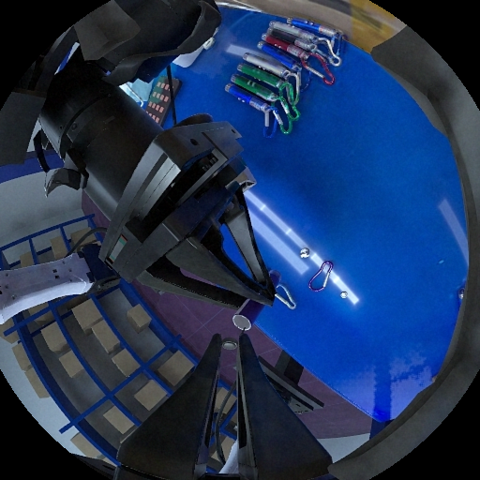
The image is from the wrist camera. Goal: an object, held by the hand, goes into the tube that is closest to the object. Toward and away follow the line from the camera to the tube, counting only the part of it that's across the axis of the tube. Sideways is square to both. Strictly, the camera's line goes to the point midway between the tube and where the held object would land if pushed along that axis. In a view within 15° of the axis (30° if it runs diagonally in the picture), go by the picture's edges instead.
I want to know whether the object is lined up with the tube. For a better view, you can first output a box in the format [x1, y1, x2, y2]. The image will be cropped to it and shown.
[170, 280, 270, 380]
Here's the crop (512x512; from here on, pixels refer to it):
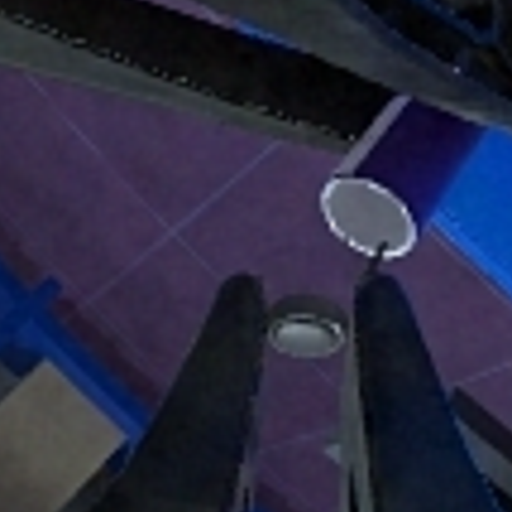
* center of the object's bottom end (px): (307, 315)
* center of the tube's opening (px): (367, 217)
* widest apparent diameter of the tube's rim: 92 px
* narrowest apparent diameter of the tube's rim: 56 px
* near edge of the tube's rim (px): (385, 194)
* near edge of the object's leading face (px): (320, 294)
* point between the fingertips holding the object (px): (309, 307)
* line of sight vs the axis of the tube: 52°
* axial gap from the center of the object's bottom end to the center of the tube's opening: 13.5 mm
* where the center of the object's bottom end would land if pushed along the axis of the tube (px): (365, 239)
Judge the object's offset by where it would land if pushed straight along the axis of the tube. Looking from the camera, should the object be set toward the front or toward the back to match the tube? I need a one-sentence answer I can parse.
It should be set toward the front.
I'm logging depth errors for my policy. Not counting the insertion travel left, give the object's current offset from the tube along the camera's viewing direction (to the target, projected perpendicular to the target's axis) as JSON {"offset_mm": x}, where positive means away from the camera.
{"offset_mm": 3.7}
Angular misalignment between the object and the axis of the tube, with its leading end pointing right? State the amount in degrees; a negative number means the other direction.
-26
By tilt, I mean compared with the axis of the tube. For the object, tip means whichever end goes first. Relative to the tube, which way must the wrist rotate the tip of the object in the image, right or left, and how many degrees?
Right, 26 degrees
